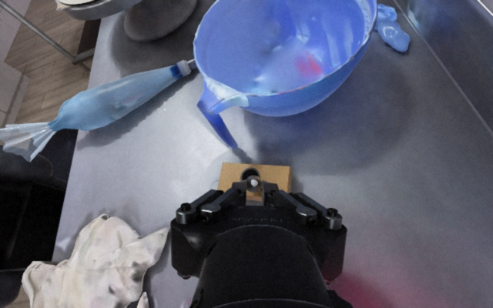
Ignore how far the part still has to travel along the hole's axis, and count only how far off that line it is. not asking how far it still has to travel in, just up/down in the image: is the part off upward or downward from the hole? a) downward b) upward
a
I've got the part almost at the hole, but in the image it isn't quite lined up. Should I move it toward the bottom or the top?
top
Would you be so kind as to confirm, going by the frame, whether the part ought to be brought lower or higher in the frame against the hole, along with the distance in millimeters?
Higher, 11.5 mm
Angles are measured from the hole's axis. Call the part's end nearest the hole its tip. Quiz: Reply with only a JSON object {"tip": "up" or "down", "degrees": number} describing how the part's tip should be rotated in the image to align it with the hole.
{"tip": "down", "degrees": 13.4}
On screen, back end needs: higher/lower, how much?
Higher, 13.4°
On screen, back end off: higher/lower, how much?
Lower, 13.4°
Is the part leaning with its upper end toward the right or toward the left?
Its upper end is leaning toward the right.
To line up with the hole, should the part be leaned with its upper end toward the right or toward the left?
Its upper end should be leaned toward the left.
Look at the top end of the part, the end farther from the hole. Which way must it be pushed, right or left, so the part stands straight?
Left
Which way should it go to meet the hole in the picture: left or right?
Left
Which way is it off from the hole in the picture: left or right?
Right
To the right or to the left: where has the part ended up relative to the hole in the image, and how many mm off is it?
To the right, 6.7 mm
